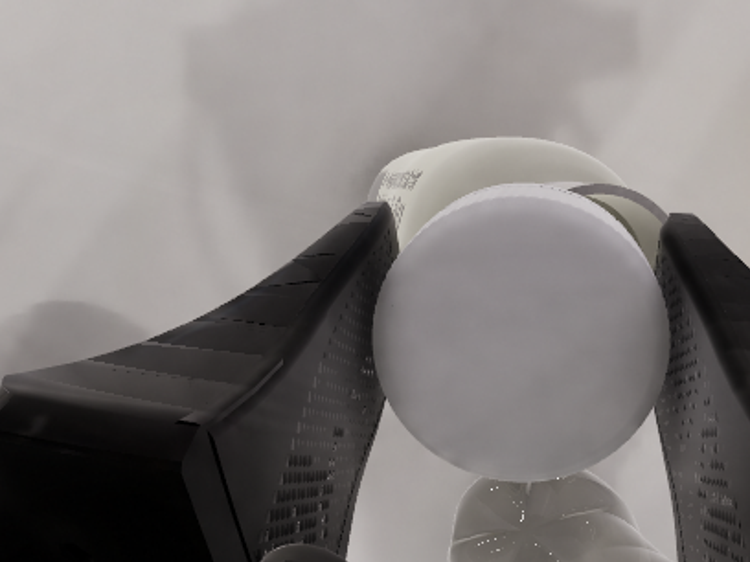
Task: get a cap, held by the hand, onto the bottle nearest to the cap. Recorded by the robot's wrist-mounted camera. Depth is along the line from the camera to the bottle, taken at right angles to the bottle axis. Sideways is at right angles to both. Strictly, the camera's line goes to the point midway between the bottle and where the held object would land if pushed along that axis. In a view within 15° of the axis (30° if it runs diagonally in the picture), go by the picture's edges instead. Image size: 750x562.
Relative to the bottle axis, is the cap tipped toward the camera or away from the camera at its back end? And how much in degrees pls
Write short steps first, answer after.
Leading end at (524, 315)
10 mm back along its center line: (521, 333)
If it were straight, that would be at (545, 326)
The difference has a component of 17.8 px toward the camera
At about 7.07 px/mm, that's 17.8 / 7.07 = 2.5 mm
Its back end leans asin(2.5 / 10) = 14° that way, so its leading end points away from the camera
=> 14 degrees toward
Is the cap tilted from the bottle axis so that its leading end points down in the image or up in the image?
Up
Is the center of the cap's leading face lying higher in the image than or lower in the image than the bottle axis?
Lower
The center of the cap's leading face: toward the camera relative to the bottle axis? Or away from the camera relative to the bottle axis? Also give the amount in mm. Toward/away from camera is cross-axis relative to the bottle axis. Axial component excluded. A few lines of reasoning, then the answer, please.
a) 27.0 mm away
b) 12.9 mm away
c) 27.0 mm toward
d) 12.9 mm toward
Leading end at (524, 315), bottle at (599, 286)
Gap along the axis ≈ 8.7 mm
Pushed straight on, it lands at (508, 307)
Its miss has a component of 77.0 px toward the camera
Scale that way ≈ 5.95 px/mm
Offset = 77.0 / 5.95 = 12.9 mm
=> d
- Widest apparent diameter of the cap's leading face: 265 px
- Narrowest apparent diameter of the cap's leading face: 254 px
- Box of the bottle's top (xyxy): [500, 183, 690, 387]
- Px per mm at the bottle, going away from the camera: 5.7
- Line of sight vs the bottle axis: 23 degrees
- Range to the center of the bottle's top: 13.3 cm
